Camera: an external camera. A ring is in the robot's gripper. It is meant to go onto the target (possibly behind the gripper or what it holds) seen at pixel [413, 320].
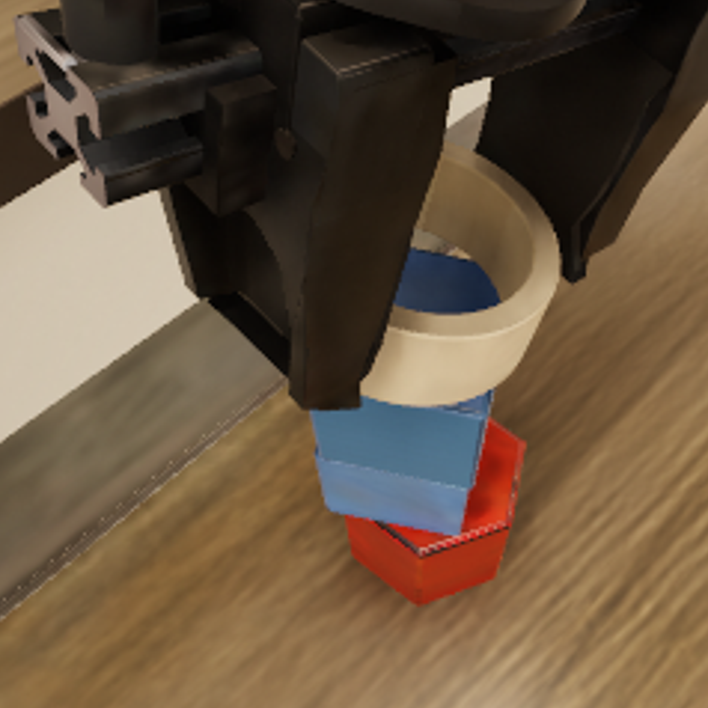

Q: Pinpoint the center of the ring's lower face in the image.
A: [401, 299]

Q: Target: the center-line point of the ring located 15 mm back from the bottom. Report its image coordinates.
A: [423, 225]

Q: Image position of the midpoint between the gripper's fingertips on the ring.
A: [421, 283]

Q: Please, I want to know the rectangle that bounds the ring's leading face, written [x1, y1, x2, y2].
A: [263, 206, 527, 408]

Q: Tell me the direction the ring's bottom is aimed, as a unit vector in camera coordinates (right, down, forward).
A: [-0.29, 0.54, 0.79]

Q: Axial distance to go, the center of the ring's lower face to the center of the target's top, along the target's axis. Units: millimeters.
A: 7.6 mm

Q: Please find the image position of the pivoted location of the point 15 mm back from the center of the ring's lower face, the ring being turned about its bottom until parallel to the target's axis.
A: [400, 235]

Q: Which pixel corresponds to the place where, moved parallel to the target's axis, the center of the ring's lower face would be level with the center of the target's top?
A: [401, 327]

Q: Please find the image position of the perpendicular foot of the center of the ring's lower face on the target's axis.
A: [414, 292]

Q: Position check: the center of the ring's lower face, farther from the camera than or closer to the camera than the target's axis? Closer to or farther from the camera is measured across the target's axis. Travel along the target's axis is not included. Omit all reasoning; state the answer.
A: Closer

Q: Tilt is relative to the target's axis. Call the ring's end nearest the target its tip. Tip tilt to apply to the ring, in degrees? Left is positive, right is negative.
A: -12°

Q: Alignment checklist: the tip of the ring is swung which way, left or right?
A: left

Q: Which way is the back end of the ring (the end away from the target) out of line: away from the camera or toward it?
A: Away from the camera

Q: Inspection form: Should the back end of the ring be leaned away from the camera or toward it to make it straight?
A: The back end should be leaned 9° toward the camera.

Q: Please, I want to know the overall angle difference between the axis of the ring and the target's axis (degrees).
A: 15 deg
